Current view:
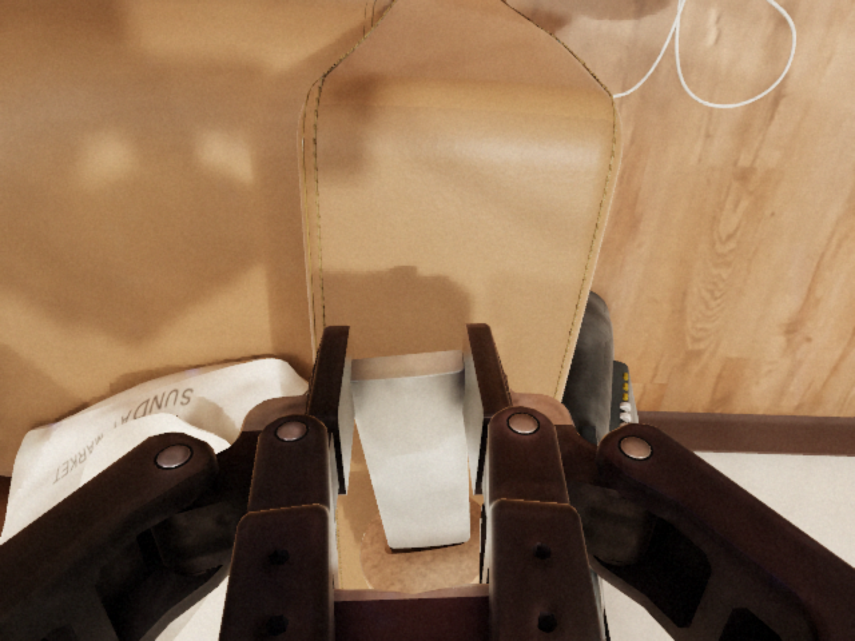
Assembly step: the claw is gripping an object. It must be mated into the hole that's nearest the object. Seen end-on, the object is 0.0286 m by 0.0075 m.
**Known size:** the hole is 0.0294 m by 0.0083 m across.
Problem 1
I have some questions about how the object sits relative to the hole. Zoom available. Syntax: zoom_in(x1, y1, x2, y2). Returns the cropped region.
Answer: zoom_in(190, 231, 600, 641)
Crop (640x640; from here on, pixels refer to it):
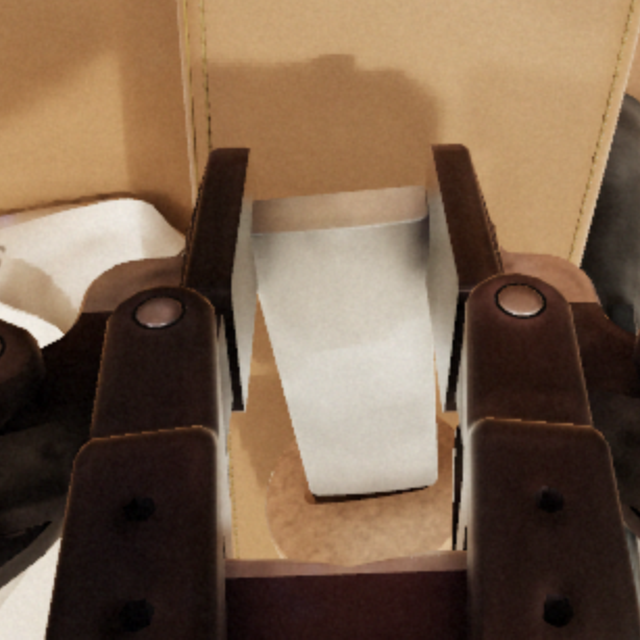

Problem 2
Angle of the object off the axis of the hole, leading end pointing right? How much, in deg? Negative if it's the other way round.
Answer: -4

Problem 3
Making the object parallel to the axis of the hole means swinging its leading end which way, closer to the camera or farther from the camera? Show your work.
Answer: If it were straight, the object would be seen about 37° from end-on
It's seen about 25° from end-on
Its rear end leans 37 - 25 = 12° closer to the camera, so its leading end points farther from the camera
Final answer: closer

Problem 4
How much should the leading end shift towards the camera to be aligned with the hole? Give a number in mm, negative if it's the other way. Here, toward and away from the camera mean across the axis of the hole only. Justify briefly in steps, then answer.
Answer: Leading end at (373, 477), hole at (367, 483)
Gap along the axis ≈ 4.8 mm
Pushed straight in, it lands at (377, 490)
Its miss has a component of 10.2 px closer to the camera
Scale that way ≈ 3.75 px/mm
Offset = 10.2 / 3.75 = 2.7 mm
Final answer: -2.7

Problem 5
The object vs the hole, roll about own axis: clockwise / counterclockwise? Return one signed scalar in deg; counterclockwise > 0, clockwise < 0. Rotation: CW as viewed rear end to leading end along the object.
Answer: 1

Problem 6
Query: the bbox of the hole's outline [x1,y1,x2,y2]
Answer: [304, 460, 430, 504]

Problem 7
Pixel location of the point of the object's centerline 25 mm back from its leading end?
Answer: (365, 421)

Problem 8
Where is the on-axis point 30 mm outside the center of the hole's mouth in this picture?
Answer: (339, 395)

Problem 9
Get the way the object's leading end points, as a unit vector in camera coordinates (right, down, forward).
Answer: [0.07, 0.72, 0.69]
